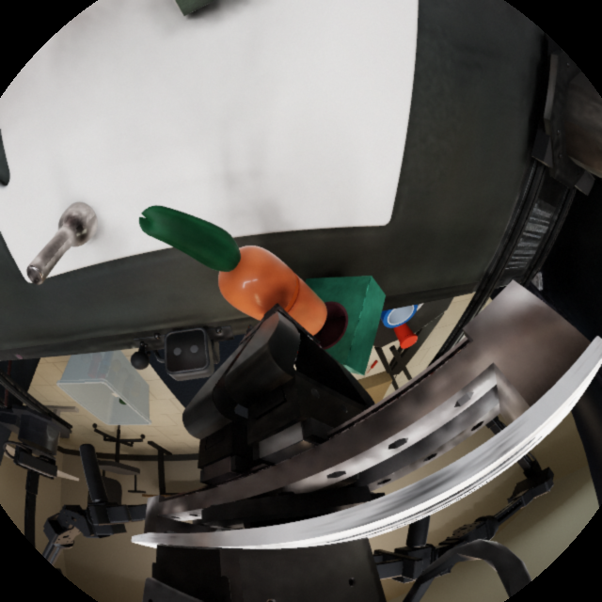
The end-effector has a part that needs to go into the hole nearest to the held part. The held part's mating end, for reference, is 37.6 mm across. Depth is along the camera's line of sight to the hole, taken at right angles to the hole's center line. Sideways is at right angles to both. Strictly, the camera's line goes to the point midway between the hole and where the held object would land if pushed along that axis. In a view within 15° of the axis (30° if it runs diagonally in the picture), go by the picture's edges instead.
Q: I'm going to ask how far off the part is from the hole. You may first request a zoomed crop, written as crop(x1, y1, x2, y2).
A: crop(100, 180, 380, 460)
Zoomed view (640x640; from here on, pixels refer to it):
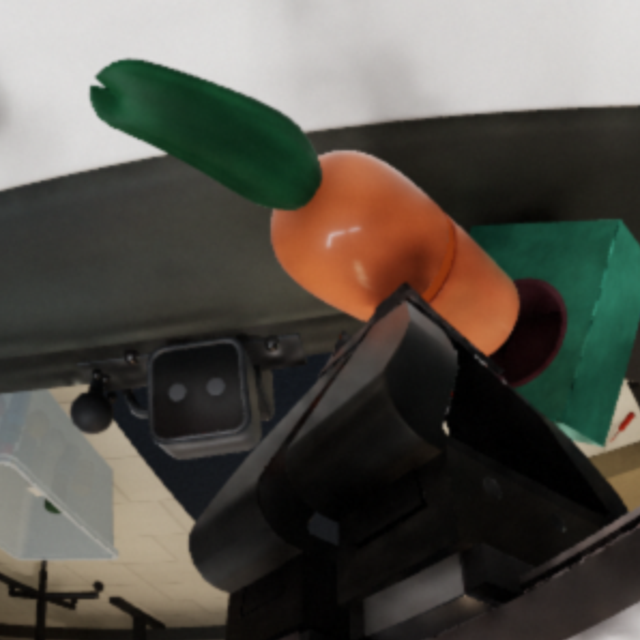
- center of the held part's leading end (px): [474, 314]
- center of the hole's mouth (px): [511, 332]
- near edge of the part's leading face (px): [507, 339]
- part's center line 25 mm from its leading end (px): [428, 283]
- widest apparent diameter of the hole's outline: 111 px
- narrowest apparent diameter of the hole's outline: 84 px
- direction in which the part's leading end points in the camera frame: [0.56, 0.42, 0.71]
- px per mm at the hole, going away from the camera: 2.1
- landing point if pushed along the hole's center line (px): [503, 335]
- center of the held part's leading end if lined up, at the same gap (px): [482, 310]
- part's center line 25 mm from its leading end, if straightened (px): [425, 279]
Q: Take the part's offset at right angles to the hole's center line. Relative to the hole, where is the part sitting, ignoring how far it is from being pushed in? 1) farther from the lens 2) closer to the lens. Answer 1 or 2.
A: 1
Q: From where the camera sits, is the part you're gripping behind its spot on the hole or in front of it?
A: Behind
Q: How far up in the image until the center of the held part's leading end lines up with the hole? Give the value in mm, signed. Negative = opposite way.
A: +2.8
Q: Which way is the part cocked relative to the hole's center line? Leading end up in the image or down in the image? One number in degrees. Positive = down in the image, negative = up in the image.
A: -1
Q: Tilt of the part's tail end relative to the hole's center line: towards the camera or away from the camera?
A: towards
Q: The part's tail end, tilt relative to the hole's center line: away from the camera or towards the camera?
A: towards
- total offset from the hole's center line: 3.6 mm
